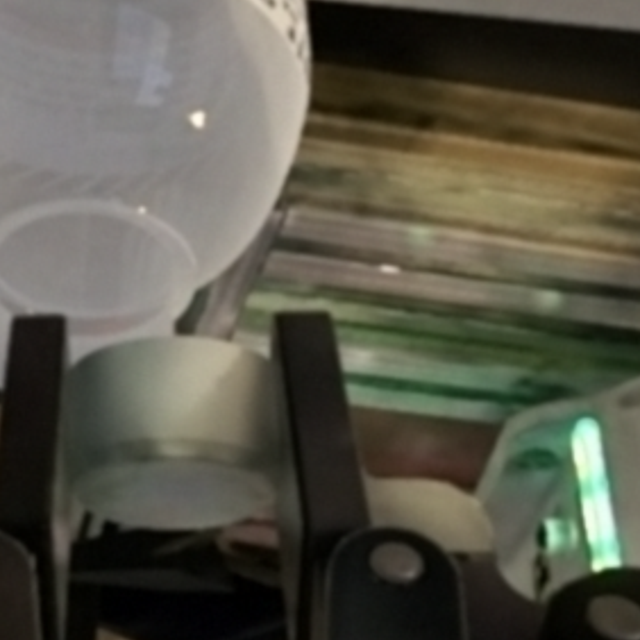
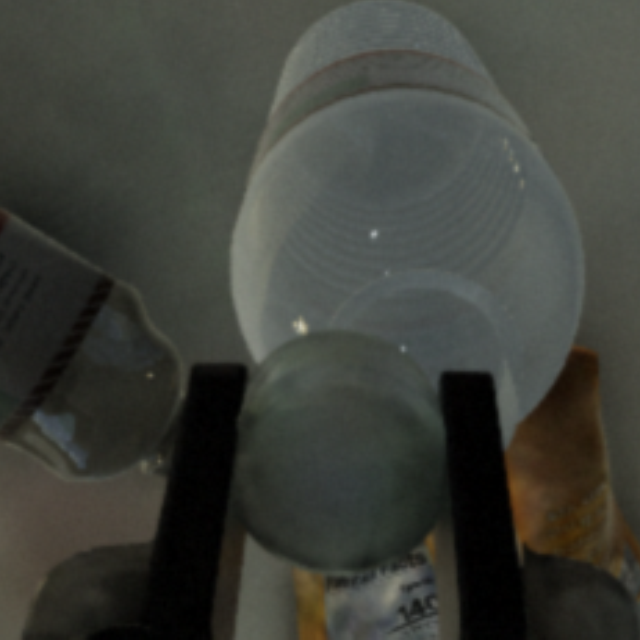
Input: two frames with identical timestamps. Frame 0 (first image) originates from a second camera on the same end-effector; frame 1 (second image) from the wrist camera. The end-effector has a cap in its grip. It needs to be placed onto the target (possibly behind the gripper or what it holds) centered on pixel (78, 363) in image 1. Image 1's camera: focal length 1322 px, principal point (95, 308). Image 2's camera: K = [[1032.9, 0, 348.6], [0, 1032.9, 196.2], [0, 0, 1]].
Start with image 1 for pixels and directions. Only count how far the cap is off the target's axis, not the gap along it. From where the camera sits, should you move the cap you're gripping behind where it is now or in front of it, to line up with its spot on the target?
Behind
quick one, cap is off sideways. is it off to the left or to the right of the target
to the right
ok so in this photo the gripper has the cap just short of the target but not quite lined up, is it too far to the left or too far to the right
too far to the right
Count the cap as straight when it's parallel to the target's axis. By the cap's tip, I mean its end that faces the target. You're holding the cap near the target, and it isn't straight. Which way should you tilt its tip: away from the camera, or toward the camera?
away
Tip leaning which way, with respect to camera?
Toward the camera.
